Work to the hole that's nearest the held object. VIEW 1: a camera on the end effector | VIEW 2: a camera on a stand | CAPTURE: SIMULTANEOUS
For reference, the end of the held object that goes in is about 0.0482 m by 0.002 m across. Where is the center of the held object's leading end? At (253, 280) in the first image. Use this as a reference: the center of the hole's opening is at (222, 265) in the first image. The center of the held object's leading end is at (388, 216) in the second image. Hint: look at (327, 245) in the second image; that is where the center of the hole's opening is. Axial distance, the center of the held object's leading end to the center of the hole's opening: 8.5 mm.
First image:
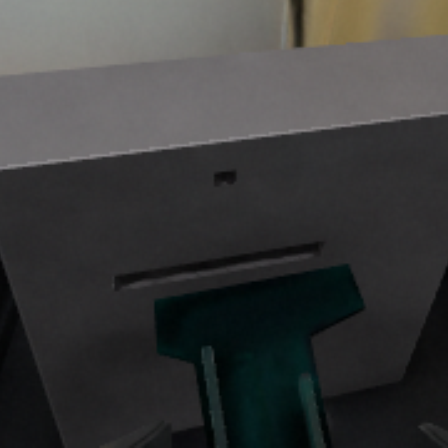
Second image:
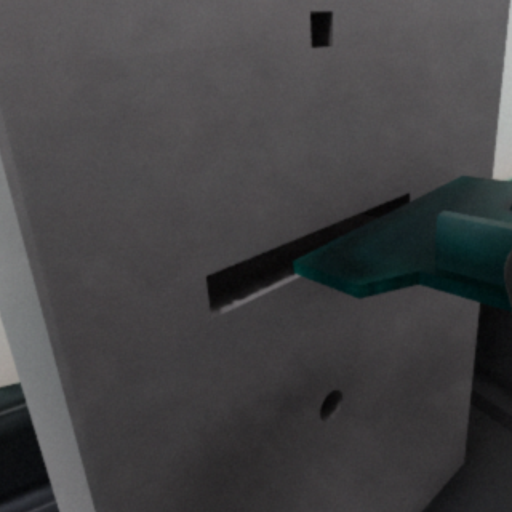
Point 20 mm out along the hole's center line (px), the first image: (234, 343)
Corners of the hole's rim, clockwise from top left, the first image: (112, 276), (325, 240), (322, 255), (114, 291)
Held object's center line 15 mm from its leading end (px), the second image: (473, 235)
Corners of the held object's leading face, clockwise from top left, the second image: (293, 260), (456, 174), (455, 184), (294, 273)
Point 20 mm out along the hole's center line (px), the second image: (428, 274)
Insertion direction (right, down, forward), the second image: [-0.67, -0.22, 0.71]
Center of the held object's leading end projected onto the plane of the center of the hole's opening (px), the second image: (348, 207)
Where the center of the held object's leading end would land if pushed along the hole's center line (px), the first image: (247, 249)
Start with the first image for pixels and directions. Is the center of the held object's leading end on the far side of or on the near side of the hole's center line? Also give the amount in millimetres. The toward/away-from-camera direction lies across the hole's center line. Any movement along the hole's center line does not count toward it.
4.7 mm to the near side
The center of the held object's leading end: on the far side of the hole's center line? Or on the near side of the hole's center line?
Near side
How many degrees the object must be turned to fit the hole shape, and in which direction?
3° clockwise
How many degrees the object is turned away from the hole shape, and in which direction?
3° counterclockwise
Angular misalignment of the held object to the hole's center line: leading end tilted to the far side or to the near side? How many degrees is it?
1 degree to the near side
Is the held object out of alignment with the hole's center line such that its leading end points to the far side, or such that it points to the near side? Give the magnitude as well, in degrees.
1 degree to the near side
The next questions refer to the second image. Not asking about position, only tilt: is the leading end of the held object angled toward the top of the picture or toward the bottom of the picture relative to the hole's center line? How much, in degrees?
1 degree up
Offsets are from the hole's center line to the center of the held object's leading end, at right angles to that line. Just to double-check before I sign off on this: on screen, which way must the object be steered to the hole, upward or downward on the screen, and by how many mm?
Downward, 7.6 mm
